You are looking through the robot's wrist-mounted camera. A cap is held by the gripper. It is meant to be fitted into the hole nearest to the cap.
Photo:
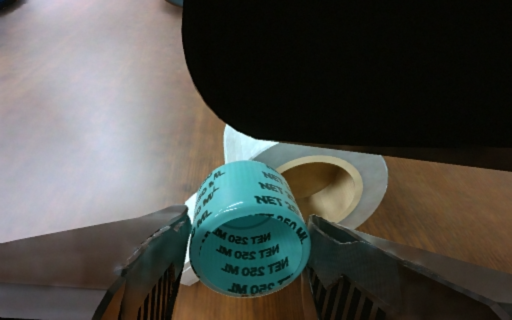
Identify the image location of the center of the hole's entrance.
[308, 198]

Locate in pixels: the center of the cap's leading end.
[243, 198]

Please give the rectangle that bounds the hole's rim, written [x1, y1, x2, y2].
[262, 161, 355, 229]

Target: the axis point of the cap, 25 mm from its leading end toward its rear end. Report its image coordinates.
[250, 248]

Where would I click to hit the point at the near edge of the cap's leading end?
[232, 159]

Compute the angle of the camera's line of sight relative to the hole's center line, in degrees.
48°

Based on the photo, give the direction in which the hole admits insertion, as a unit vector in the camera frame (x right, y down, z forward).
[-0.11, -0.63, 0.77]

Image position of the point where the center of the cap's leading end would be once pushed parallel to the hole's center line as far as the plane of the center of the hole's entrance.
[242, 190]

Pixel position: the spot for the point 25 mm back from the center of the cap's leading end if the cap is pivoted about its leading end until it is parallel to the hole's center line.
[250, 261]

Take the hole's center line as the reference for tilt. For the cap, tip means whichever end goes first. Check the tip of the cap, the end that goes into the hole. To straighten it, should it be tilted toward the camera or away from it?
Toward the camera

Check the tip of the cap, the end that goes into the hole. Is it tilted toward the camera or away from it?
Away from it

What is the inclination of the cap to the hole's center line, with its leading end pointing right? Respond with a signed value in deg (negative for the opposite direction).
-2

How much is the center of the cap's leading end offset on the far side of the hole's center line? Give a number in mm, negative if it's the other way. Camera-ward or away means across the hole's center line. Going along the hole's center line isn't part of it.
-11.0

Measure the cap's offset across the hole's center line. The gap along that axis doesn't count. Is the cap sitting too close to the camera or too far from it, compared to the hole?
Too close
